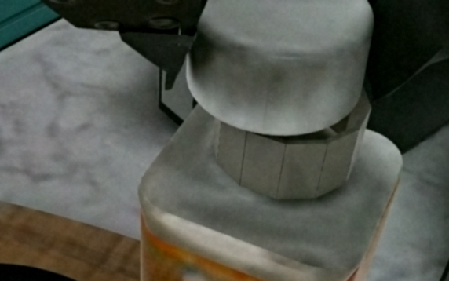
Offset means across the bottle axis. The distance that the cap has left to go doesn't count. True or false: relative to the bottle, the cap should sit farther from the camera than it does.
False
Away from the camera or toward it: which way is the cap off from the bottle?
away
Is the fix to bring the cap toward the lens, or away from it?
Toward the lens, 2 mm.
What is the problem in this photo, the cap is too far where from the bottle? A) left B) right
A
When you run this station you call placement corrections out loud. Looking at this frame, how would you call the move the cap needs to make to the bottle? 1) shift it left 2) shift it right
2
